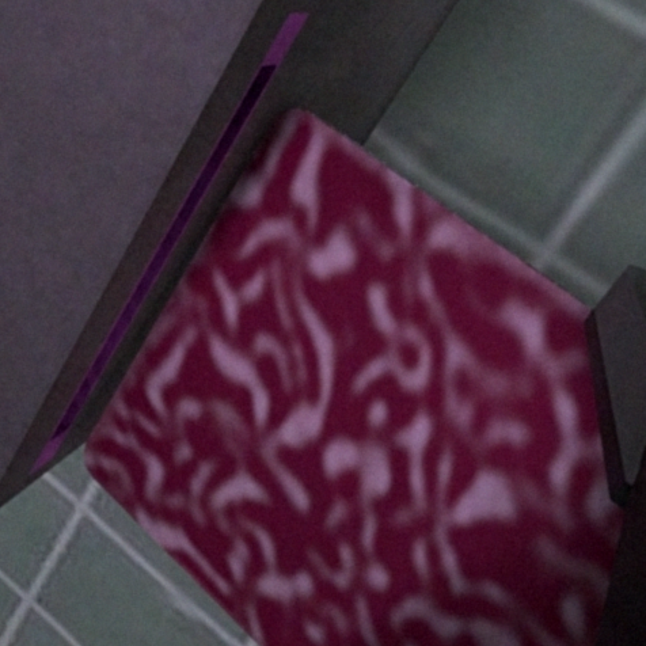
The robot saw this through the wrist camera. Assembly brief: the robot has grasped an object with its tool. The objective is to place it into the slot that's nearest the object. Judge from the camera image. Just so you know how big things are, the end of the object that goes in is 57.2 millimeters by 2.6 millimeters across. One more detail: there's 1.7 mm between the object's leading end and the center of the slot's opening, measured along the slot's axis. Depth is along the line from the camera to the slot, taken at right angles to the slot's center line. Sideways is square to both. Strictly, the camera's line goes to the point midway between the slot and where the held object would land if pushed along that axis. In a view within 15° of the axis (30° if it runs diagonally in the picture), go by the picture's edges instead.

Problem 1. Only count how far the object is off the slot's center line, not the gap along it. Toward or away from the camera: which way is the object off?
Away from the camera

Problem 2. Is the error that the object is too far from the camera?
Yes

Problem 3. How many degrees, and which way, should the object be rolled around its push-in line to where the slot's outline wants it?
8° counterclockwise.

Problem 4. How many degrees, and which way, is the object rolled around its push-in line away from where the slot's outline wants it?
8° clockwise.

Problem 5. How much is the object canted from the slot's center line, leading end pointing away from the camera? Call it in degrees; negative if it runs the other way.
6

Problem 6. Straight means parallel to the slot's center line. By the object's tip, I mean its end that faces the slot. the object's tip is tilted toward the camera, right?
no

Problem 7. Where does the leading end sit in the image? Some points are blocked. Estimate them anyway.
(177, 291)

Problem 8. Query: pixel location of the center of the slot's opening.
(151, 273)

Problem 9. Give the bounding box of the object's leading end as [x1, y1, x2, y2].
[85, 101, 284, 452]

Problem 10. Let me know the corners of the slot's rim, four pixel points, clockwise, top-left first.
(261, 66), (279, 61), (68, 429), (47, 443)

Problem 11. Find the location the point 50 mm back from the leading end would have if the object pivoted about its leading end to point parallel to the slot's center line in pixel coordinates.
(518, 583)

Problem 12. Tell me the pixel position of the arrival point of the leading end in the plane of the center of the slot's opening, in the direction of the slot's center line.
(167, 282)

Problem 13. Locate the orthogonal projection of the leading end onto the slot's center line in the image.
(162, 282)

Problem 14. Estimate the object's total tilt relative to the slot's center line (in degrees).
6°
